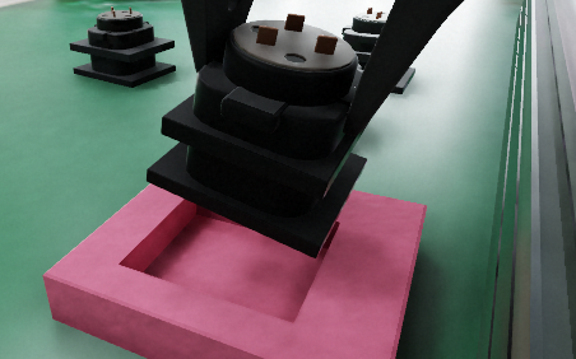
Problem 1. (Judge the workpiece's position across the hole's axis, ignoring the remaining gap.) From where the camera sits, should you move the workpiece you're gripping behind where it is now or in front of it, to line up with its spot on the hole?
In front

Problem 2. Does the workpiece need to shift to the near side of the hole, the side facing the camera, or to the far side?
near

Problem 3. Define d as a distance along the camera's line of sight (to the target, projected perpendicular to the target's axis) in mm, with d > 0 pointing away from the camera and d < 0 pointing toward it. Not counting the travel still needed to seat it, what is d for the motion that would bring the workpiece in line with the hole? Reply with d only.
-6.0

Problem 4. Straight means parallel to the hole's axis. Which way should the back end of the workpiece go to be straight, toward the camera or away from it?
Away from the camera, by 7°.

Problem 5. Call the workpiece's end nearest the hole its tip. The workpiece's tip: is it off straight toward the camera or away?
Away, by 7°.

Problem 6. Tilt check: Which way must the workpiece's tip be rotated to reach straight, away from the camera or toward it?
The tip must be rotated 7° toward the camera.

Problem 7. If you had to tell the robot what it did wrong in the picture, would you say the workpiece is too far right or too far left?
I'd say it's too far right.

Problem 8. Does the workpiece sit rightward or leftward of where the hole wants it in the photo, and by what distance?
Rightward, 6.0 mm

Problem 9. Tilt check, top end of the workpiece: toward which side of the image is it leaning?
Right

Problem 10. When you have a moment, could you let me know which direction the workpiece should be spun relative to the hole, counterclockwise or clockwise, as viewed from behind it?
Counterclockwise

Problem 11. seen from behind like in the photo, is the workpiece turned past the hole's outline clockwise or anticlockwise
clockwise
